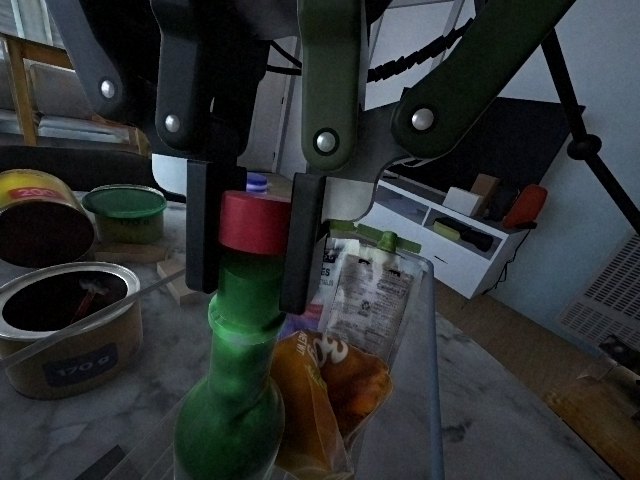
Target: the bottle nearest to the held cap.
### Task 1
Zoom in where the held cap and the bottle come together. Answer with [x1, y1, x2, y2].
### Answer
[170, 190, 320, 340]
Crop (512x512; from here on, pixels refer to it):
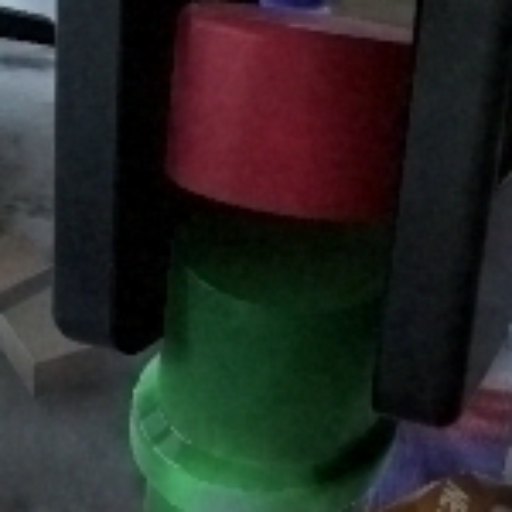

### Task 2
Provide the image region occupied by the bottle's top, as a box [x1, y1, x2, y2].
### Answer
[171, 183, 411, 311]

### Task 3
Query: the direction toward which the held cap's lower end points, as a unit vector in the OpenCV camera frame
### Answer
[-0.17, 0.97, 0.20]

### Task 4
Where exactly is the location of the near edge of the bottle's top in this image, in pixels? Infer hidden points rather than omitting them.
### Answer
[285, 310]

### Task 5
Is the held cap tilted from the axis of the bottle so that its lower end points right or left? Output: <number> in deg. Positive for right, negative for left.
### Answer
1.4

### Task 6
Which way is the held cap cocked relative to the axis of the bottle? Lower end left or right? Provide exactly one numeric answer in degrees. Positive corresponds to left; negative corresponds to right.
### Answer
-1.4

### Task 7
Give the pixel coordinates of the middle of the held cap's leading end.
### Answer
[311, 181]

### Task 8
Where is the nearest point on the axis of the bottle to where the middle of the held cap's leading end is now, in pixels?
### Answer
[305, 181]

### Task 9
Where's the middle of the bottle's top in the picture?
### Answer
[296, 240]

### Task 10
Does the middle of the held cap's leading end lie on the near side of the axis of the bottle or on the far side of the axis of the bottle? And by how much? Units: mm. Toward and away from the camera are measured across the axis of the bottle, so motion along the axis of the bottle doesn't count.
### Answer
Far side, 0.1 mm

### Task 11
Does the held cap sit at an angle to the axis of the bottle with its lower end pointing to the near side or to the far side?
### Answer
Near side

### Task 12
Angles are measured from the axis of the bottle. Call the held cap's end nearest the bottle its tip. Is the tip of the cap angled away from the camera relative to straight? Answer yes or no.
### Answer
no

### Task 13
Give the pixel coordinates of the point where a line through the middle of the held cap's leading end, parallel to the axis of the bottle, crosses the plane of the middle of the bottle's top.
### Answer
[301, 240]

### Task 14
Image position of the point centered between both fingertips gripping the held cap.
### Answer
[296, 341]
